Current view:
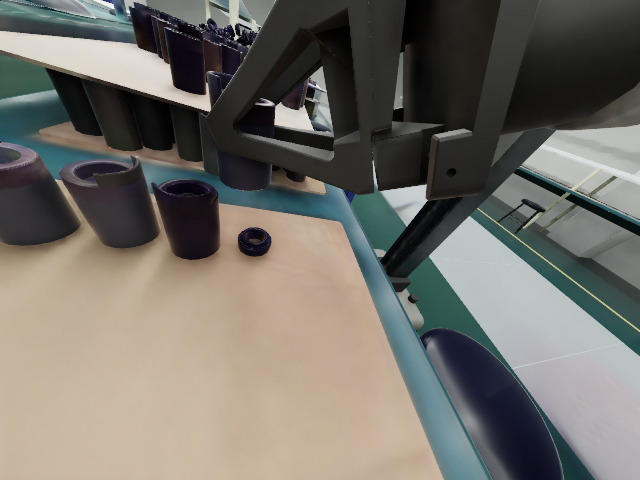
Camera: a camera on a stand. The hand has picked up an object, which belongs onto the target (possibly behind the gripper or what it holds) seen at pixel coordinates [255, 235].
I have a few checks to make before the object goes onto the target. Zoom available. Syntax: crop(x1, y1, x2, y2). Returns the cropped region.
crop(140, 80, 340, 280)
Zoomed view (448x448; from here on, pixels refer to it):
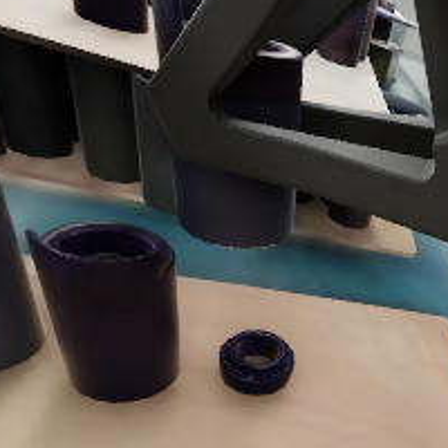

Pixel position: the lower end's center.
[238, 223]

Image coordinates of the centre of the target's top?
[259, 348]

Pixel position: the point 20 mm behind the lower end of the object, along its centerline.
[236, 149]

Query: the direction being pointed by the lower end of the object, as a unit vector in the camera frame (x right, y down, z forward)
[-0.22, 0.74, 0.63]

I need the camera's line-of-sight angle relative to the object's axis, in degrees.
64

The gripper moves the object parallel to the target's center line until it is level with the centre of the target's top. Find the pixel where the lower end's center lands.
[232, 332]

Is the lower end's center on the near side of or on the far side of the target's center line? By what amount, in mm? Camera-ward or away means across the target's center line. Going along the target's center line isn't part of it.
7 mm to the far side

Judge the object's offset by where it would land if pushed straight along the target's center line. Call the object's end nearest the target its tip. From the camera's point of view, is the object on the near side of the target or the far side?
The far side.

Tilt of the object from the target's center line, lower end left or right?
Right

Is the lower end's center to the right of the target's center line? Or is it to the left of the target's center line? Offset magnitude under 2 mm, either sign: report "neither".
Left

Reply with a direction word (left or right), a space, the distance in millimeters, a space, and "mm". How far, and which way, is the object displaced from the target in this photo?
left 9 mm
